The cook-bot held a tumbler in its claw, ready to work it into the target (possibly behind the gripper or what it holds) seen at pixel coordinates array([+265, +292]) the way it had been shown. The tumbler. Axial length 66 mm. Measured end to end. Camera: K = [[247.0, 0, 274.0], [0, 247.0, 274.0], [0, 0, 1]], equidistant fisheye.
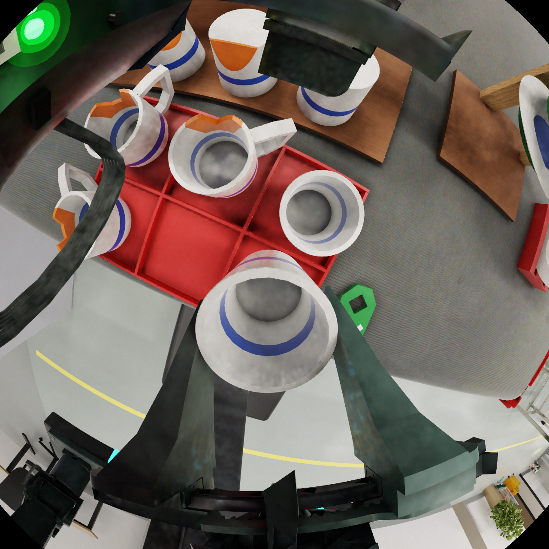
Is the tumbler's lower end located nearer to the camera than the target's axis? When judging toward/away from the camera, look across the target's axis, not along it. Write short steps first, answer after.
Leading end at [268, 285], target at [265, 292]
Gap along the axis ≈ 57.1 mm
Pushed straight in, it lands at [269, 265]
Its miss has a component of 27.4 px nearer to the camera
Scale that way ≈ 1.14 px/mm
Offset = 27.4 / 1.14 = 24.0 mm
=> Yes
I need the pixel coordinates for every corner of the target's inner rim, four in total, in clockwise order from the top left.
[243, 233], [325, 272], [285, 343], [209, 310]
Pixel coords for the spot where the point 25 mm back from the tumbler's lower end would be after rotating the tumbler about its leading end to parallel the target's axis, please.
[268, 300]
